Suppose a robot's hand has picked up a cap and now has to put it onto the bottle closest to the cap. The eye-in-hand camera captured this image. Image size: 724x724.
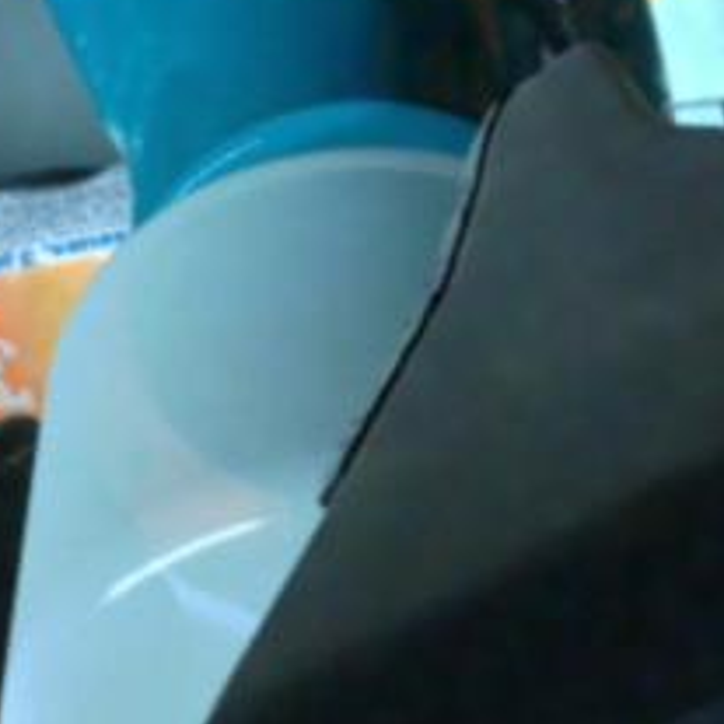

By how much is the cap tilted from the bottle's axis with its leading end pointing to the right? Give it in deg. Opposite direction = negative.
-1
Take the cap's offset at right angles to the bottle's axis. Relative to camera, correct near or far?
Near
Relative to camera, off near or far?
Far
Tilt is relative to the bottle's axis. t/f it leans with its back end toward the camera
false
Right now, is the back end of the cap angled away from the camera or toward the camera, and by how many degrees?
Away from the camera, 3 degrees
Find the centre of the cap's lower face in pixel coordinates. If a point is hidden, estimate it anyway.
[362, 414]
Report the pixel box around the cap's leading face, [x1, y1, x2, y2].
[45, 138, 681, 653]
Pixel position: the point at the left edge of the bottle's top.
[122, 334]
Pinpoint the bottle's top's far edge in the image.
[371, 522]
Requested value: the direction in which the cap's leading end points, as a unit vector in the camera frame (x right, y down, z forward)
[0.03, -0.50, 0.87]
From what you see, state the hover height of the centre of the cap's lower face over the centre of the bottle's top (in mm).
5 mm
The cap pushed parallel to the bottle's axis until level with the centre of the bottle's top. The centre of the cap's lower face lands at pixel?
[360, 361]
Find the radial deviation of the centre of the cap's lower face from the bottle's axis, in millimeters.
2 mm
